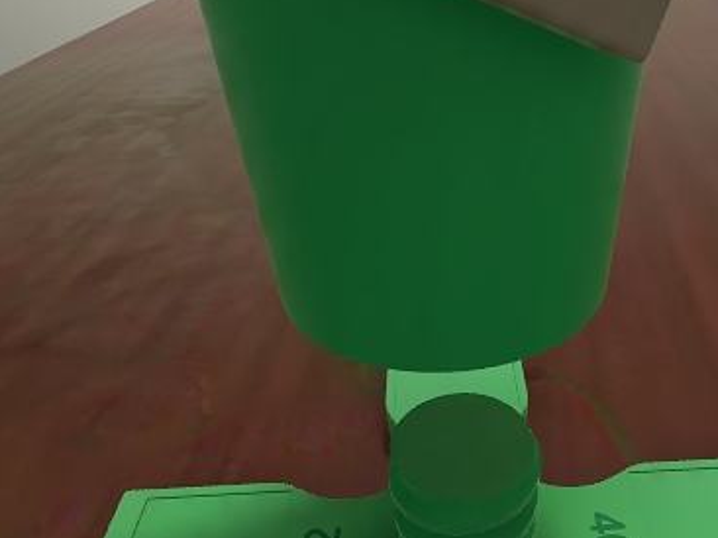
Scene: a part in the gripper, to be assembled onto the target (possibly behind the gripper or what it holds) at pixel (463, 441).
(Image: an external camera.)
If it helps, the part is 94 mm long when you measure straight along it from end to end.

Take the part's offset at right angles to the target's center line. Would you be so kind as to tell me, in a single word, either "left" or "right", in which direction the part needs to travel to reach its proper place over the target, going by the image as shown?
right
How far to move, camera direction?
8.7 mm toward the camera.
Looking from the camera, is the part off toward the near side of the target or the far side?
Far side
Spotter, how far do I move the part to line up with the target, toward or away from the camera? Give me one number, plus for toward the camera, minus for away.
+8.7 mm
